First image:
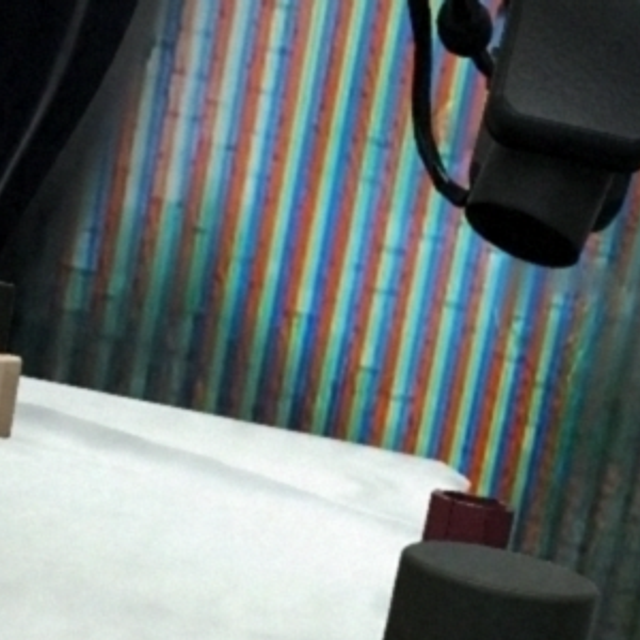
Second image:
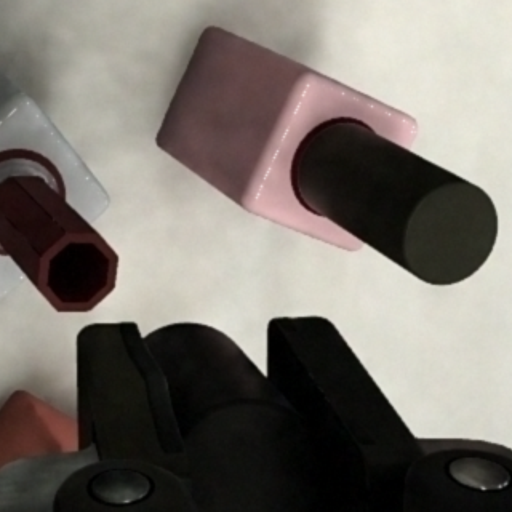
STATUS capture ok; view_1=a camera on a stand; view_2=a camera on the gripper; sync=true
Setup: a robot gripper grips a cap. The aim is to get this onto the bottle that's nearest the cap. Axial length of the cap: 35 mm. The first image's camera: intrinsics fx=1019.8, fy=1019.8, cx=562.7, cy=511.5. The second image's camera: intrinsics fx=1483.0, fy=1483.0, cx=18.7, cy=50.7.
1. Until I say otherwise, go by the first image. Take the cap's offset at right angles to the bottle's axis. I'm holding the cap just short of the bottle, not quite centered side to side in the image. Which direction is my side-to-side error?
Leftward.

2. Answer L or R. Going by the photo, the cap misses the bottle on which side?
L

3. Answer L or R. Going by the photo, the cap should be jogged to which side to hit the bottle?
R

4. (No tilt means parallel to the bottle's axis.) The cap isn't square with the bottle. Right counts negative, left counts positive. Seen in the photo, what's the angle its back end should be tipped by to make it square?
10.3°

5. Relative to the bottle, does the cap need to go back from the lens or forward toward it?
Back from the lens, 1.0 mm.

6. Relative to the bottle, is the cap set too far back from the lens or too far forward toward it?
Too far forward toward the lens, 1.0 mm.

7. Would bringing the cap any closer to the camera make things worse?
Yes

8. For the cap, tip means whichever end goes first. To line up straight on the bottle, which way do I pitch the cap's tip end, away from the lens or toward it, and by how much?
Away from the lens, 13.8°

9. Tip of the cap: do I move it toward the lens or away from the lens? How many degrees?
Away from the lens, 13.8°
